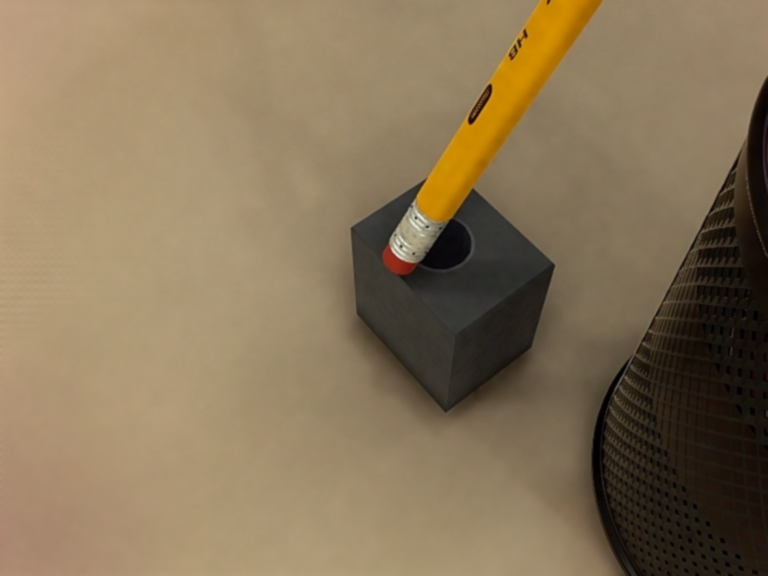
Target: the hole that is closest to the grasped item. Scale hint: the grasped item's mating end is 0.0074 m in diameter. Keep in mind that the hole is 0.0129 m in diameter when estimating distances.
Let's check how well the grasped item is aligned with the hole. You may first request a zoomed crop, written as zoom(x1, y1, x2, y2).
zoom(230, 100, 520, 390)
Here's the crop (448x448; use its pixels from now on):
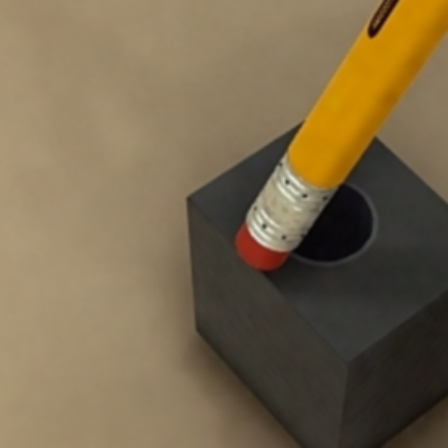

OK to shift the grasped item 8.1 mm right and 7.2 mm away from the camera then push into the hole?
No. Swing the grasped item's top 23 degrees left and 9 degrees toward the camera, pivoting on its lower end. Then make that move, and slide it straight in.
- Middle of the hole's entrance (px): (323, 219)
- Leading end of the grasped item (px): (258, 250)
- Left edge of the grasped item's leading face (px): (234, 242)
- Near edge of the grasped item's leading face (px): (258, 271)
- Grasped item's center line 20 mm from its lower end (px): (328, 145)
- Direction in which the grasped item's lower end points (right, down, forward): [-0.39, 0.58, 0.72]
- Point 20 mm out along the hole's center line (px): (331, 123)
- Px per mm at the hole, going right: 7.8
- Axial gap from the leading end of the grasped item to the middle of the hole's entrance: 3.1 mm
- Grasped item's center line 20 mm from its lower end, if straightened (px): (259, 153)
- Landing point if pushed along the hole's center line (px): (258, 263)
